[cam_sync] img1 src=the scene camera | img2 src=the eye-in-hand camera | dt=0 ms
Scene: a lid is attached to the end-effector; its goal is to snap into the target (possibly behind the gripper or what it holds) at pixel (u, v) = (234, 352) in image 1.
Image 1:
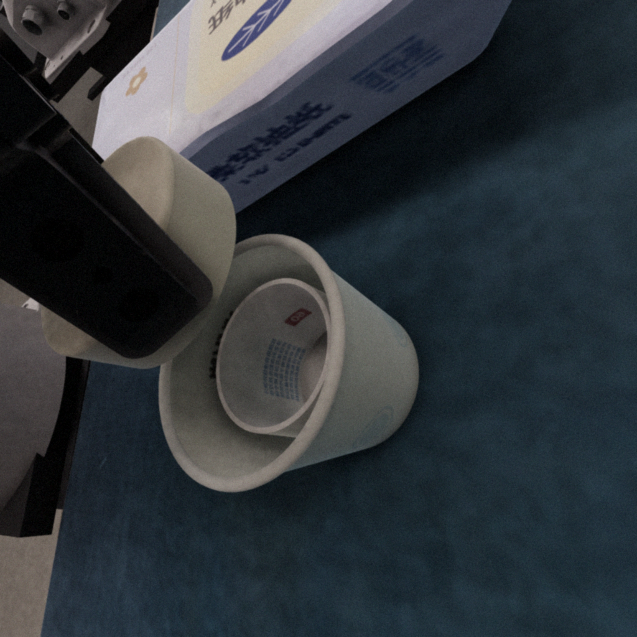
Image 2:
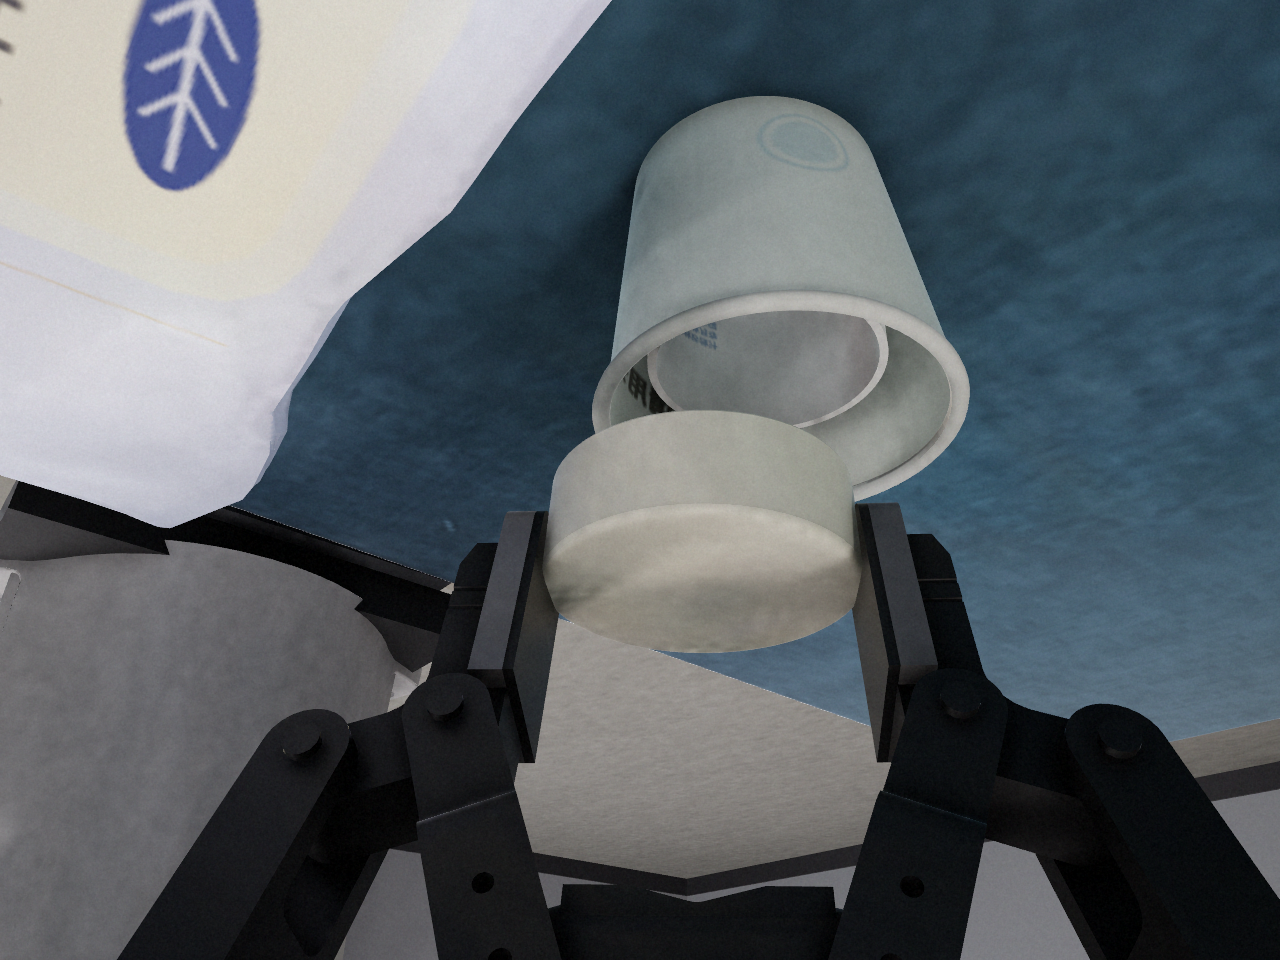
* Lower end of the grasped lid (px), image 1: (167, 270)
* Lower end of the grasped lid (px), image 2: (700, 496)
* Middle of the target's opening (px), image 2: (777, 426)
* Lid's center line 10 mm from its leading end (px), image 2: (701, 545)
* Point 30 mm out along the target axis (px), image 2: (786, 561)
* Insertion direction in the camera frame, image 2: [0.02, -0.85, 0.52]
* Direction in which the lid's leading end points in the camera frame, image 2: [0.03, -0.85, 0.53]
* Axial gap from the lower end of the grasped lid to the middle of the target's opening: 22.0 mm
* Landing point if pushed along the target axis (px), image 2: (699, 396)
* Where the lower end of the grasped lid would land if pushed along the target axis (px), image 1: (230, 296)
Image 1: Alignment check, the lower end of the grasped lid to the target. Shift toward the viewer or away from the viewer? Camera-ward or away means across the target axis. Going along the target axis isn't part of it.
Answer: Toward
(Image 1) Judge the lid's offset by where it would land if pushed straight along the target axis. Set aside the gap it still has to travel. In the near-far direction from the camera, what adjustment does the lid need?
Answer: Move it nearer the camera.
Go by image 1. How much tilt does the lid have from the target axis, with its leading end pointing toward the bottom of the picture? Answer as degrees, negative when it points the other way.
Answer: 0.7
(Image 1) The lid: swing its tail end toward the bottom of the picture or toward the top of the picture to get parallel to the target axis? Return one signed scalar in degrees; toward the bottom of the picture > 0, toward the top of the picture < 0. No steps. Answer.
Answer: 0.7
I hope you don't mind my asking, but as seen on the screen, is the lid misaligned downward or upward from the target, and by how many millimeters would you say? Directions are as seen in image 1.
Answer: Upward, 15.3 mm
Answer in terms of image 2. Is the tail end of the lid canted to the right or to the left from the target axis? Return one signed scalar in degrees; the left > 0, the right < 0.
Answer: 0.5
